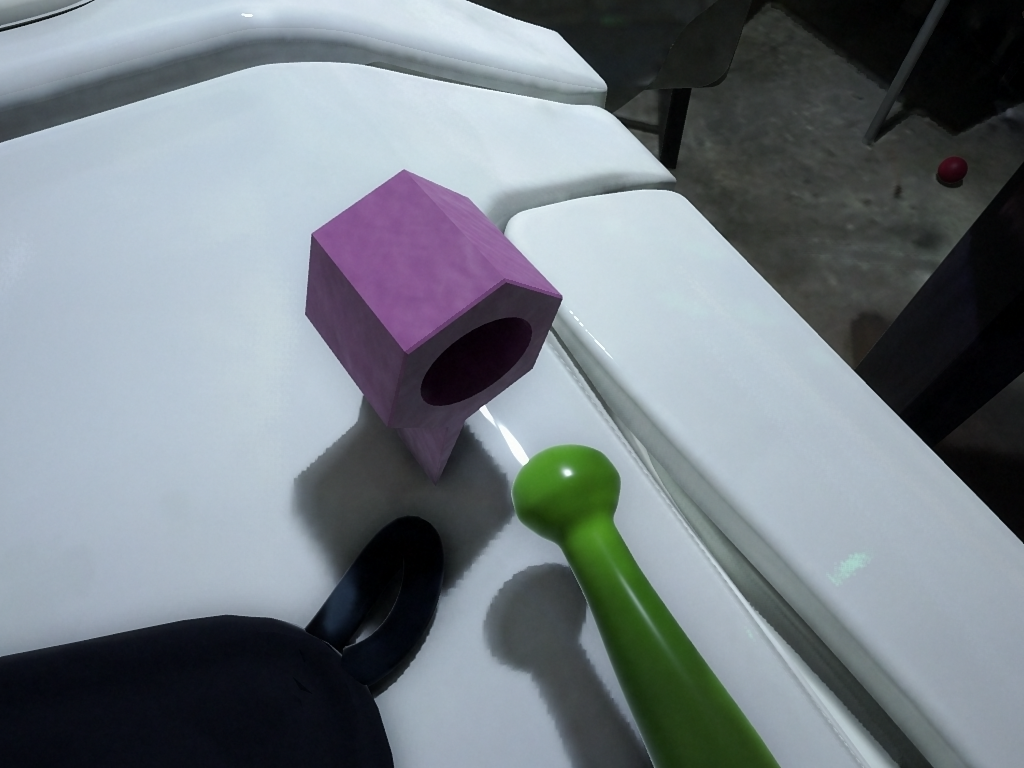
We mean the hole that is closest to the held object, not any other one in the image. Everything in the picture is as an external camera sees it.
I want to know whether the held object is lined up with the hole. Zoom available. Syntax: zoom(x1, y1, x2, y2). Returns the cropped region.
zoom(400, 198, 970, 768)
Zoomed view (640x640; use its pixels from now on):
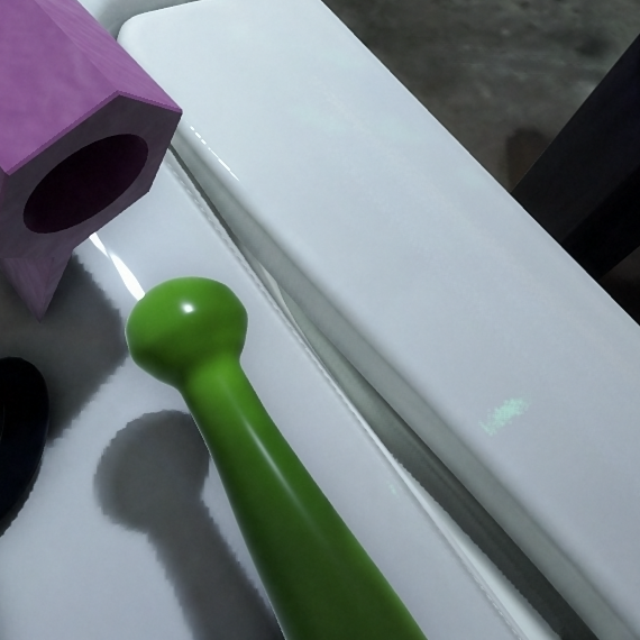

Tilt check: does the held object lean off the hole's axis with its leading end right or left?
Right

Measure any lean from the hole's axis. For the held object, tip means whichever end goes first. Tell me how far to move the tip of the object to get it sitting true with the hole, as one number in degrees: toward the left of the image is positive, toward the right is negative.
14°

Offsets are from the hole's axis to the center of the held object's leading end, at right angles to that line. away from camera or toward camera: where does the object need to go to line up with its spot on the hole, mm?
toward camera, 12.7 mm
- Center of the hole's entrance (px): [88, 184]
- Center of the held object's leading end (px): [165, 282]
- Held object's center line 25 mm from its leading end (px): [231, 424]
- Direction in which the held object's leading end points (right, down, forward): [-0.38, -0.82, 0.43]

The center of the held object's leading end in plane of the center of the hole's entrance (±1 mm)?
No
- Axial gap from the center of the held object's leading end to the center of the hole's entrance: 1.67 cm
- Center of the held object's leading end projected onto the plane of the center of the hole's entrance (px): [106, 212]
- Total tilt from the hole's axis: 14 deg
